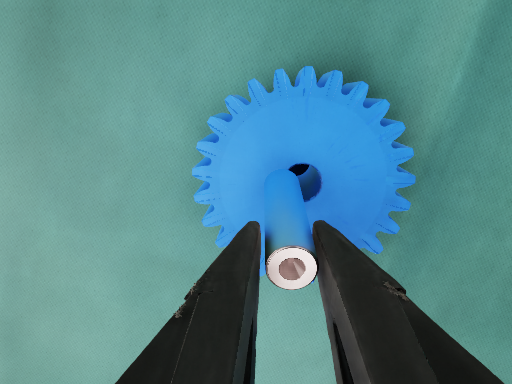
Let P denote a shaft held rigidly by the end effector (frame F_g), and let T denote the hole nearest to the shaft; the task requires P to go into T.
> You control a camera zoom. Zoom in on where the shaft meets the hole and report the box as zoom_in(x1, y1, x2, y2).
zoom_in(190, 130, 330, 270)
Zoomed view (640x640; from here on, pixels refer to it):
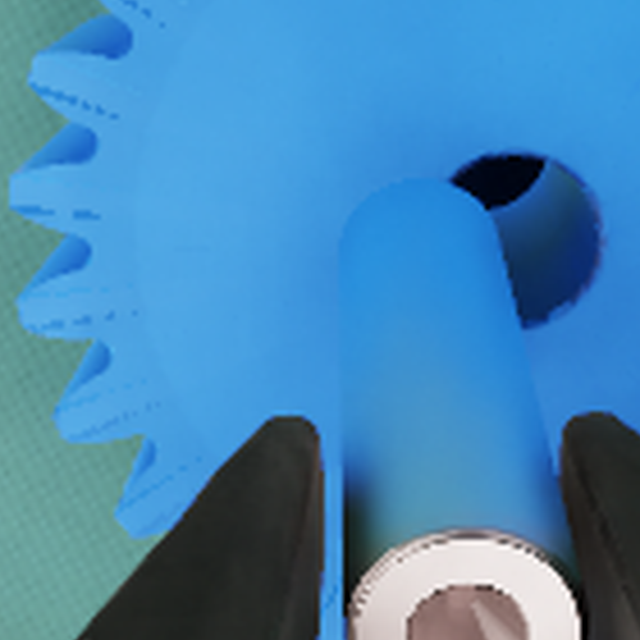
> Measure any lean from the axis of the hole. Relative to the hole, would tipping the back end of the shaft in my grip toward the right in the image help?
No
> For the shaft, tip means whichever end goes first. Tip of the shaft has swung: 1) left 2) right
1
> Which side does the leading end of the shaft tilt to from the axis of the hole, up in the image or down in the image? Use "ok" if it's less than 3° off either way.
up
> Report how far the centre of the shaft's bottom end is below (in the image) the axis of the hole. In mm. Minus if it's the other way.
-1
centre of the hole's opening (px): (513, 241)
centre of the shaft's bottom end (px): (418, 252)
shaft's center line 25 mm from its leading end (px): (437, 403)
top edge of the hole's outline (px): (515, 156)
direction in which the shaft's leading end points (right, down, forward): [0.01, -0.39, 0.92]
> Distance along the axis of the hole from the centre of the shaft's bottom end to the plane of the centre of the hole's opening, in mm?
Hard to tell from nearly end-on: roughly 3 to 19 mm. A side view would help.
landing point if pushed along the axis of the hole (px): (416, 225)
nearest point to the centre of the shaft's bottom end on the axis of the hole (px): (522, 268)
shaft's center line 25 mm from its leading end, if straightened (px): (427, 345)
